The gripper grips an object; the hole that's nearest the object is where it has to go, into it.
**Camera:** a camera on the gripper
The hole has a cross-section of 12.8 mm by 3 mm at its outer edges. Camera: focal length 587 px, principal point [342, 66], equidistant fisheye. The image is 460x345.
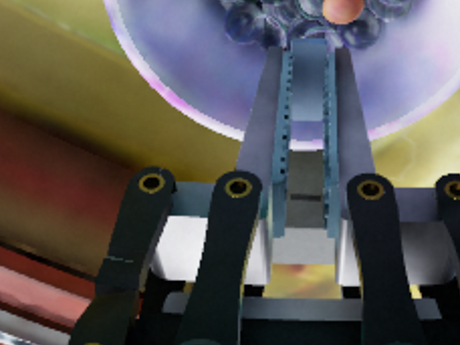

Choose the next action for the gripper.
Tilt the object's back end 3° right, pivoting on its leading end. Move the object 2.6 mm right and 3.9 mm toward the camera. Then push it straight in.

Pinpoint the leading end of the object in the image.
[307, 119]

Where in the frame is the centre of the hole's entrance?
[305, 197]

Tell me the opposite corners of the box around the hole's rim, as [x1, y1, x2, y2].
[289, 194, 321, 201]

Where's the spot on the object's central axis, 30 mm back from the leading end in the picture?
[309, 51]

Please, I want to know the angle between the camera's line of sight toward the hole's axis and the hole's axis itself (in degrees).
37°

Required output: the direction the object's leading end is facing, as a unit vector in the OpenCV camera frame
[-0.06, 0.78, 0.62]
